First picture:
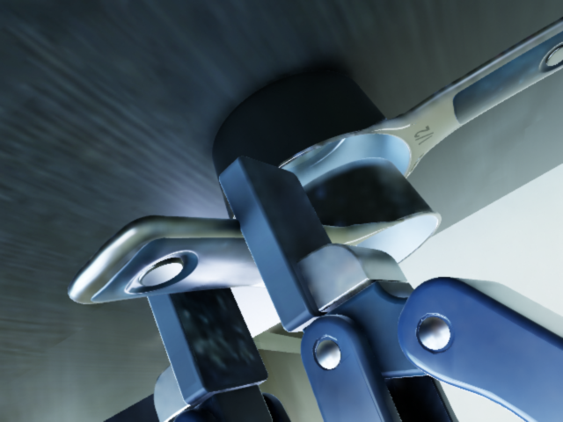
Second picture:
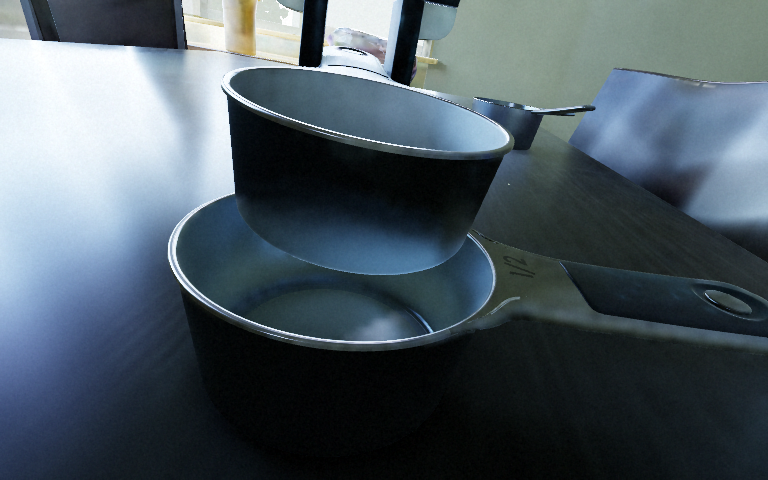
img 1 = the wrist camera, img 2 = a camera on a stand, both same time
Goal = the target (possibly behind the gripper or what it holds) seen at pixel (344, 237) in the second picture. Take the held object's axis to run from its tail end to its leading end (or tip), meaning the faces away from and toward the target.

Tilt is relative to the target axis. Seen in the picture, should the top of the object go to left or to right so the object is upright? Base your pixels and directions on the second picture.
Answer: left
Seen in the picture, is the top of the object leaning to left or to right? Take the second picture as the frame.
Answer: right
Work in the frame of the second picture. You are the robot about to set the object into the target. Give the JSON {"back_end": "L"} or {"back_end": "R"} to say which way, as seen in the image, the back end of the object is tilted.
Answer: {"back_end": "R"}
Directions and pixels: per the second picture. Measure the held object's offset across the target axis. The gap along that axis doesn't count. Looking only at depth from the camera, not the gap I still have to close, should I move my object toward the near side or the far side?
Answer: Toward the near side.
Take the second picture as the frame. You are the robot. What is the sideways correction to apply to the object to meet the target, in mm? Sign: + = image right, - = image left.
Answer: -1.5 mm
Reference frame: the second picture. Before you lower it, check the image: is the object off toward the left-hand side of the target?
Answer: No
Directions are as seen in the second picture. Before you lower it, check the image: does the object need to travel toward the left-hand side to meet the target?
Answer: Yes
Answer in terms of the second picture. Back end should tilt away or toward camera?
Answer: away
